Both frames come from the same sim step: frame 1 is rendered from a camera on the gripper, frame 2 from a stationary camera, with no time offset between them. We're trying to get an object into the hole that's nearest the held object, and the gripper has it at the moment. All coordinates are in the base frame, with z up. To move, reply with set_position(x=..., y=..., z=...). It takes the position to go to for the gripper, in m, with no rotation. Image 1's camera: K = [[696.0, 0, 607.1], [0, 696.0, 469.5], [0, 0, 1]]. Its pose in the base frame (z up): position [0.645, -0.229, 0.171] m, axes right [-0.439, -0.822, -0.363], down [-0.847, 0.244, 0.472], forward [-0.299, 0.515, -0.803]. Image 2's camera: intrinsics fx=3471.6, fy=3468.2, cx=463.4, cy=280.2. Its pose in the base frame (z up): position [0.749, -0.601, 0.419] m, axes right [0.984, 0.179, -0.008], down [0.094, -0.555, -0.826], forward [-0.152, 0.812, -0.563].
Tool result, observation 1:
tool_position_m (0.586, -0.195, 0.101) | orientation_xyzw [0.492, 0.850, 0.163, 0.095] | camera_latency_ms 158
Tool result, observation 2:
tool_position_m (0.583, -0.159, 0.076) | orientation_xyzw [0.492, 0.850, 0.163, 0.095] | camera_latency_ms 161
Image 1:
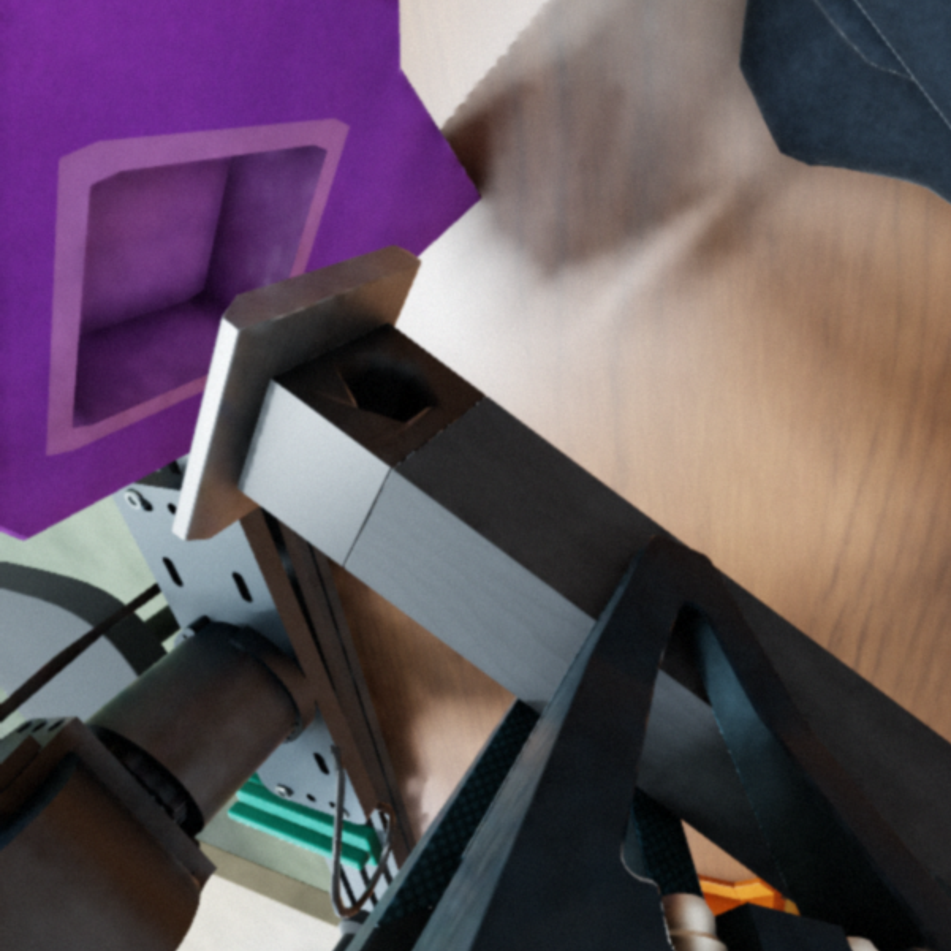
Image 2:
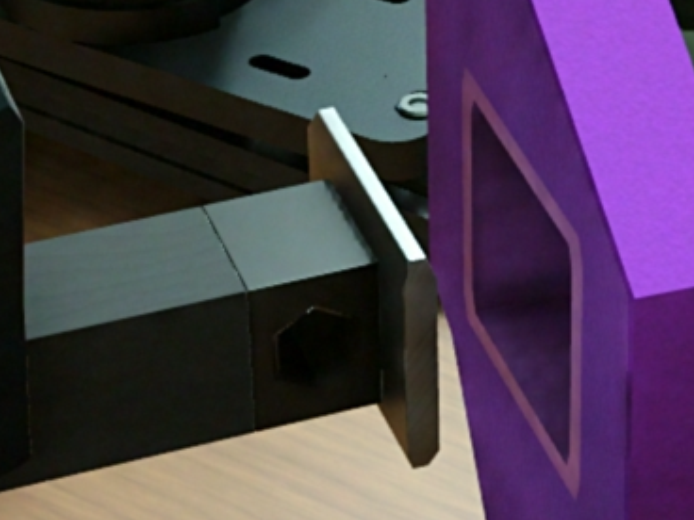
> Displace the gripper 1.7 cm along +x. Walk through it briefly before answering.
Now at (0.583, -0.159, 0.076)
Move by (0.017, 0.000, 0.000)
x: 0.583 + 0.017 = 0.600
y: -0.159 + 0.000 = -0.159
z: 0.076 + 0.000 = 0.076
Final answer: set_position(x=0.600, y=-0.159, z=0.076)
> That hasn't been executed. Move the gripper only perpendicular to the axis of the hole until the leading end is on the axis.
set_position(x=0.584, y=-0.161, z=0.073)
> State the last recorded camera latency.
161 ms
